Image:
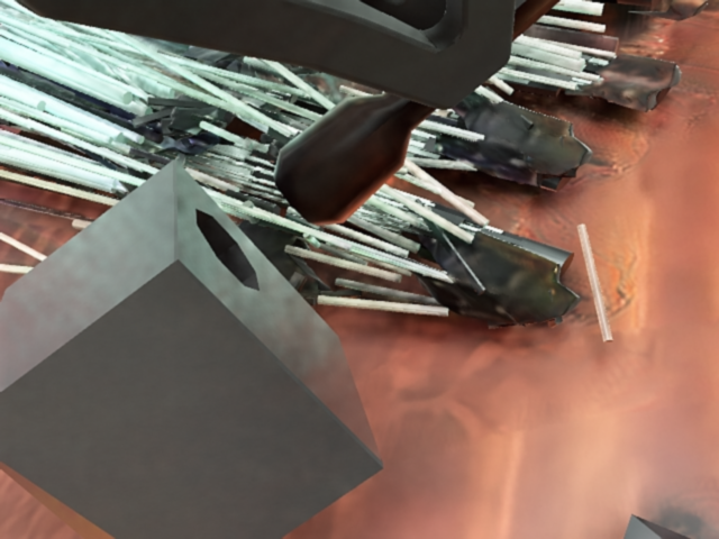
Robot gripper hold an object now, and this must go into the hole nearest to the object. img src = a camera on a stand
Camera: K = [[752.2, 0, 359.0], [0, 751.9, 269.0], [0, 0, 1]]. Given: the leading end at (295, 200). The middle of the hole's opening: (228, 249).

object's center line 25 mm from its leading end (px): (397, 111)
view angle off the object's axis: 78°
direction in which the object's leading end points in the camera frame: [-0.76, 0.62, 0.20]
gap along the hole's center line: 18.0 mm
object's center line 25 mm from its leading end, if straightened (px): (403, 119)
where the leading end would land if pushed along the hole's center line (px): (220, 257)
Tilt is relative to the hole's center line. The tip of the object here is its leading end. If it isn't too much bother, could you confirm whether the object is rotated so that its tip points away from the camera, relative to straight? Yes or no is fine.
Yes
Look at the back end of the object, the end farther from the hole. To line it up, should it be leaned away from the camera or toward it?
Away
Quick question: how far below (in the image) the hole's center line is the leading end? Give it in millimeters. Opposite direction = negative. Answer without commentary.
0.2
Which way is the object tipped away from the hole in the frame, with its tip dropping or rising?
dropping
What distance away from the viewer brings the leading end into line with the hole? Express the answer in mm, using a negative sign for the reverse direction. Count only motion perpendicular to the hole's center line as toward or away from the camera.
8.4
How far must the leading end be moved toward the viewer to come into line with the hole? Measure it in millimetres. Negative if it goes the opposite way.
-8.4
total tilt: 6°
